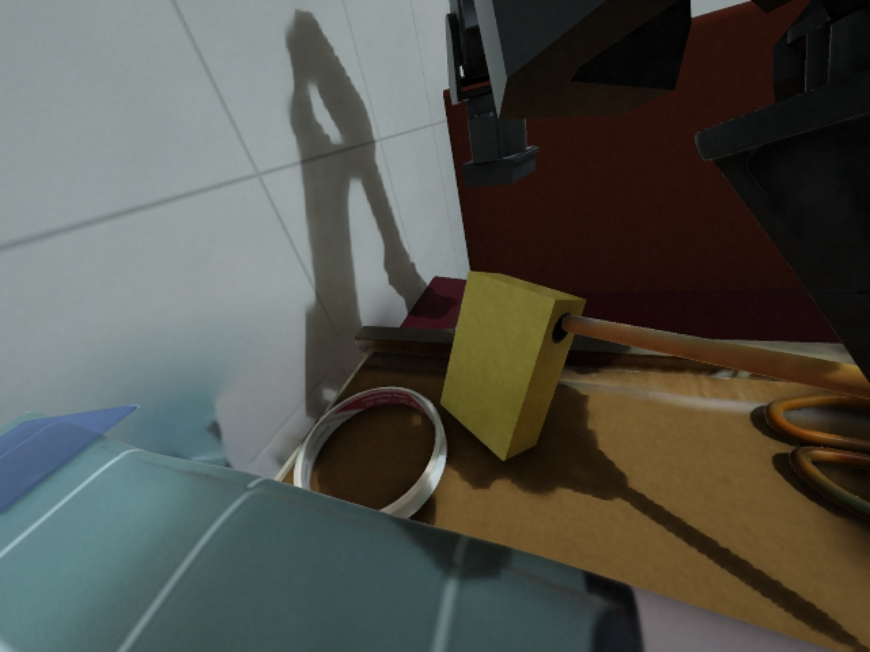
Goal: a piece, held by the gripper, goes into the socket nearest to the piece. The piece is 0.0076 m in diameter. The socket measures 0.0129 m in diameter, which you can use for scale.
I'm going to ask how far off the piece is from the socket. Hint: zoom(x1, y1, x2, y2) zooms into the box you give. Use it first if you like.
zoom(510, 230, 650, 370)
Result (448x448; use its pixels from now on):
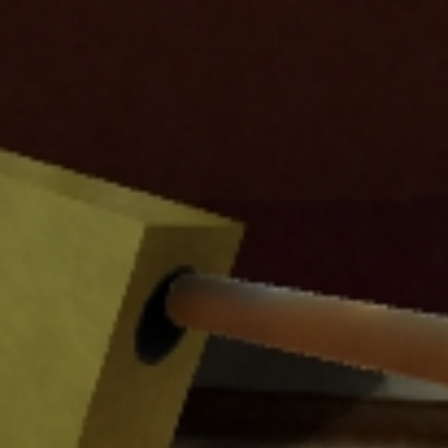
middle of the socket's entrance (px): (167, 316)
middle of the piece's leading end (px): (175, 297)
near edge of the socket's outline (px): (146, 308)
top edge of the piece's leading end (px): (183, 271)
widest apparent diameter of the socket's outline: 93 px
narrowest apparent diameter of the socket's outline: 43 px
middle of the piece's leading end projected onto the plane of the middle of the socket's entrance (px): (169, 295)
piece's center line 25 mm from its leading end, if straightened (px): (365, 370)
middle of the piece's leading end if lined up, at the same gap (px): (173, 318)
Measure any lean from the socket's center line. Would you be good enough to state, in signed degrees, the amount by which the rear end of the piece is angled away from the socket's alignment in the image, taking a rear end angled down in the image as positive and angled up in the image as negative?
-9°
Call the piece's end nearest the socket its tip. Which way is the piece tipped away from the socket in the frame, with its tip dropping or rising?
dropping
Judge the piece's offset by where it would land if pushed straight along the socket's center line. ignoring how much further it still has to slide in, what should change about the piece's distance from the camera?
make it farther
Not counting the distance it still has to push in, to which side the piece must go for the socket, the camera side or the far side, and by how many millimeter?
To the far side, 2.1 mm.
